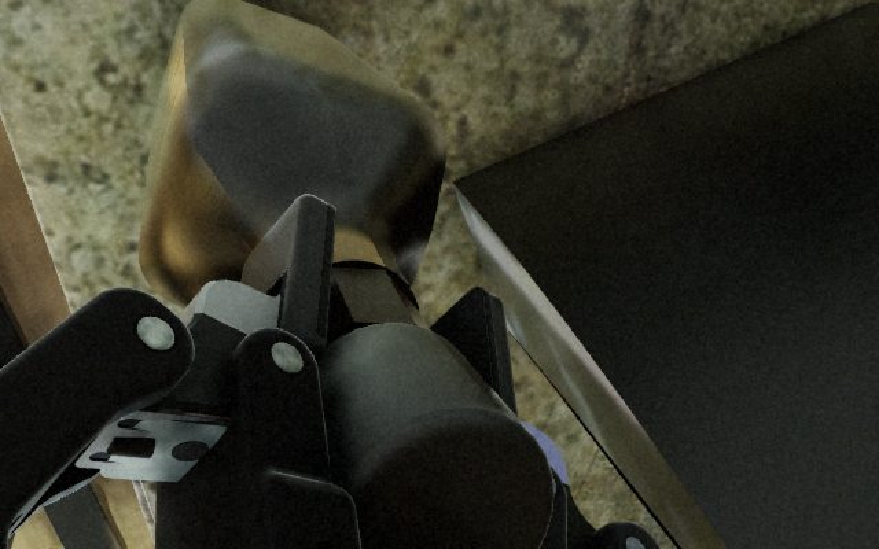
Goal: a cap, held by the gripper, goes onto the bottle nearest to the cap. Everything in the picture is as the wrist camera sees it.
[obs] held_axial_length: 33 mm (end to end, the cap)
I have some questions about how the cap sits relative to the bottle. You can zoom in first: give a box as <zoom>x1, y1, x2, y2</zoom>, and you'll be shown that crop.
<zoom>150, 159, 540, 549</zoom>
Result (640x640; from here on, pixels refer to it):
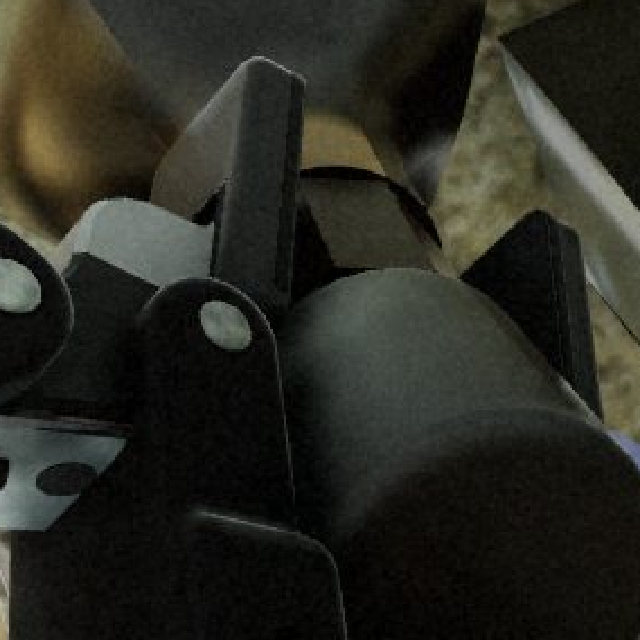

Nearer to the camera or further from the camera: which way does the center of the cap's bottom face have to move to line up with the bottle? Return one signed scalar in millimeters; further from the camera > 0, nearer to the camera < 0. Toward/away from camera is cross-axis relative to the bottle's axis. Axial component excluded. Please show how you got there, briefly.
Leading end at (379, 411), bottle at (371, 379)
Gap along the axis ≈ 1.9 mm
Pushed straight on, it lands at (375, 401)
Its miss has a component of 21.8 px further from the camera
Scale that way ≈ 8.9 px/mm
Offset = 21.8 / 8.9 = 2.4 mm
Answer: -2.4

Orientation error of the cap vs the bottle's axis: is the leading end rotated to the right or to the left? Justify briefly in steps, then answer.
Leading end at (379, 411)
30 mm back along its center line: (478, 577)
If it were straight, that would be at (454, 590)
The difference has a component of 27.6 px to the right
At about 12.66 px/mm, that's 27.6 / 12.66 = 2.2 mm
Its back end leans asin(2.2 / 30) = 4° that way, so its leading end points to the left
Answer: Left
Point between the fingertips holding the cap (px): (371, 193)
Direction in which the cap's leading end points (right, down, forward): [-0.32, -0.31, 0.89]
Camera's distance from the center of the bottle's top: 15.1 cm
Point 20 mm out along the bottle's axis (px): (416, 486)
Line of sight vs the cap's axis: 31°
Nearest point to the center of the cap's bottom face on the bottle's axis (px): (375, 389)
